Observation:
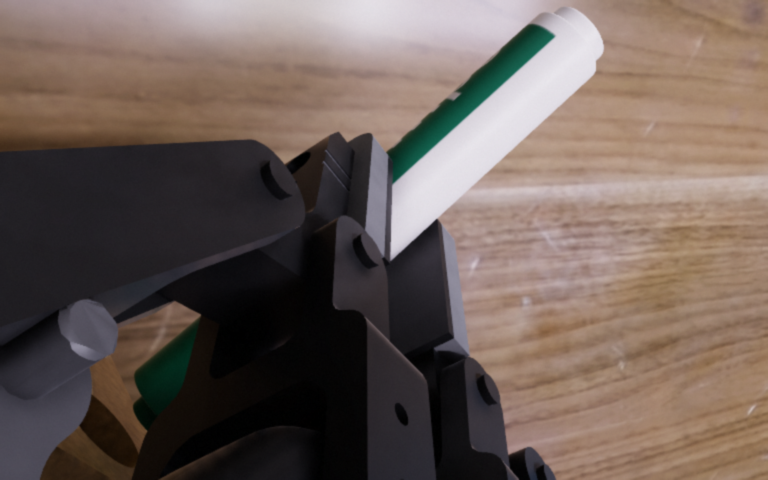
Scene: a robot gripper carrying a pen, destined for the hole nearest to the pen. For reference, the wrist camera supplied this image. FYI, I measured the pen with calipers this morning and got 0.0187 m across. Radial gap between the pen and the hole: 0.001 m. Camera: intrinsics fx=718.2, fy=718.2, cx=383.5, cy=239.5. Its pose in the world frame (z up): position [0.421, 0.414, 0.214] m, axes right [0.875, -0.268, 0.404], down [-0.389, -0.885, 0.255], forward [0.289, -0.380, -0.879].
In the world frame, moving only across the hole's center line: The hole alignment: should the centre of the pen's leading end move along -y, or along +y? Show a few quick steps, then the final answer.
Move down in the image ≈ -5.8 mm, along [0.28, -0.86, 0.42]
Move farther from the camera ≈ -0.6 mm, along [0.13, -0.40, -0.91]
y: -5.8 × -0.86 + -0.6 × -0.4 = 5.2 mm
Final answer: +y
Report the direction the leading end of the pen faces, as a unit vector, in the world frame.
[-0.93, -0.37, -0.06]
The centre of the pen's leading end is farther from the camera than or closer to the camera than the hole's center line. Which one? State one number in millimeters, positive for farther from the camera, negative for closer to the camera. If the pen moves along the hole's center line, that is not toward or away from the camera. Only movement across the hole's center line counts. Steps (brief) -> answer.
Leading end at x=150, y=422, hole at x=101, y=424
Gap along the axis ≈ 6.7 mm
Pushed straight in, it lands at x=122, y=446
Its miss has a component of 0.9 px farther from the camera
Scale that way ≈ 1.6 px/mm
Offset = 0.9 / 1.6 = 0.6 mm
Final answer: +0.6
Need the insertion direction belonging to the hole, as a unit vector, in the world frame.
[-0.95, -0.31, 0.00]
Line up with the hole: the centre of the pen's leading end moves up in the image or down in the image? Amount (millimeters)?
Up, 5.8 mm
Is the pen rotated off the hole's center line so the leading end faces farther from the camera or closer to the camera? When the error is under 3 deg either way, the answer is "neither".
Farther
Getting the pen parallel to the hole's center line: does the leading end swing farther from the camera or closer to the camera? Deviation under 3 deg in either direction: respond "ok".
Closer
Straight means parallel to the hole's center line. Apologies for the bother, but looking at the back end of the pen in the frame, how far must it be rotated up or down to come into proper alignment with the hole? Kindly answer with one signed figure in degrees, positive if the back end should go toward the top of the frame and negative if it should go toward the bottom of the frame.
-2°
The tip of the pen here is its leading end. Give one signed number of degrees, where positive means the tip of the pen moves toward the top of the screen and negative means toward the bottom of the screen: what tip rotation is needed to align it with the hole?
2
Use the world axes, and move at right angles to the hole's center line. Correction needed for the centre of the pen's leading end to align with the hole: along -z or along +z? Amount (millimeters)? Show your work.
Move down in the image ≈ -5.8 mm, along [0.28, -0.86, 0.42]
Move farther from the camera ≈ -0.6 mm, along [0.13, -0.40, -0.91]
z: -5.8 × 0.42 + -0.6 × -0.91 = -1.9 mm
Final answer: -z, 1.9 mm
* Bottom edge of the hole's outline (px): x=138, y=465
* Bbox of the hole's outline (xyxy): [61, 383, 139, 467]
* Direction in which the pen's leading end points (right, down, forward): [-0.74, 0.67, -0.07]
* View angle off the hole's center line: 74 deg
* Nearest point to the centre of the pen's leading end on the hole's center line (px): x=130, y=400
